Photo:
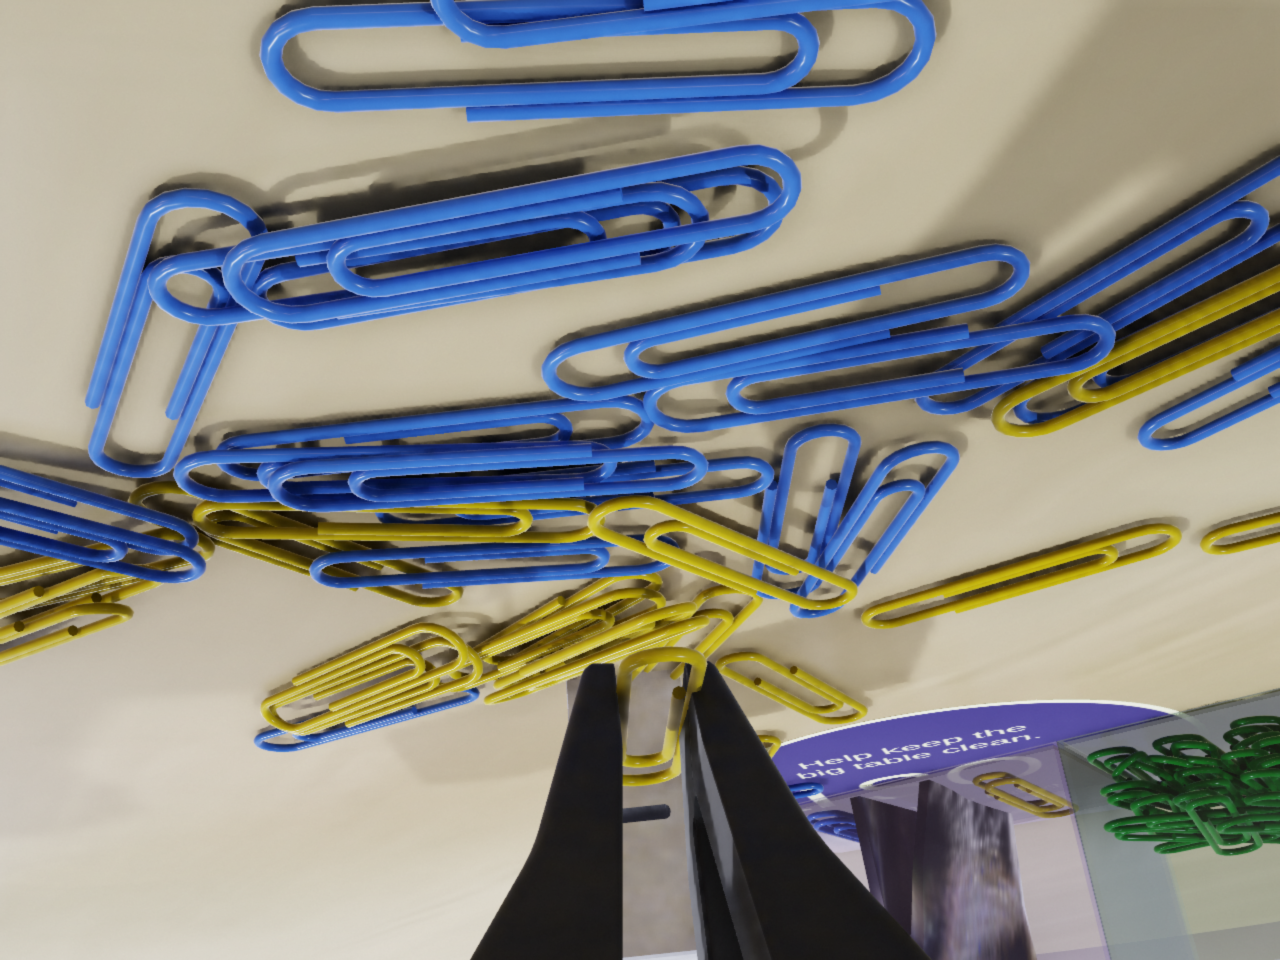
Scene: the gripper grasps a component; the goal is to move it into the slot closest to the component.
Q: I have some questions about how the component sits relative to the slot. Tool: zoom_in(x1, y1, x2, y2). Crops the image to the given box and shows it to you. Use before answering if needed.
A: zoom_in(490, 660, 790, 960)
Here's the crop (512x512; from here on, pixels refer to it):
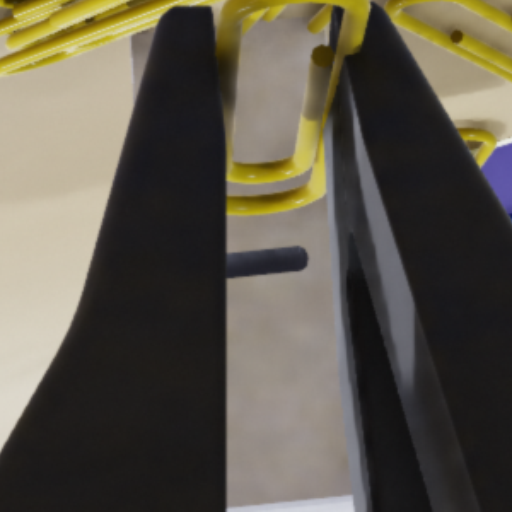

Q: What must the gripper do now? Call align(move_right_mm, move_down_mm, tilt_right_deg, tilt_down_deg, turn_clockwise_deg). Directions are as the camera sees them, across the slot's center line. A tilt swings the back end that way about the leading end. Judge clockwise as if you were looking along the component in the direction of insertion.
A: align(-2.9, -4.7, -5, 0, 0)

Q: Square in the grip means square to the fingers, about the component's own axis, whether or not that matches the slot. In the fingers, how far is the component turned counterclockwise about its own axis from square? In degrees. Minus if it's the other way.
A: 2
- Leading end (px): (257, 207)
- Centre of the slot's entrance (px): (248, 263)
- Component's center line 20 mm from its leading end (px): (266, 135)
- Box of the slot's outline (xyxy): [189, 246, 308, 280]
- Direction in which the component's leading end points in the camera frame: [-0.03, 0.48, 0.88]

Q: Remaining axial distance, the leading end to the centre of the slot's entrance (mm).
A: Unclear from nearly end-on: probably 24 to 46 mm. A side view would help.
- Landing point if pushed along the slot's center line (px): (278, 311)
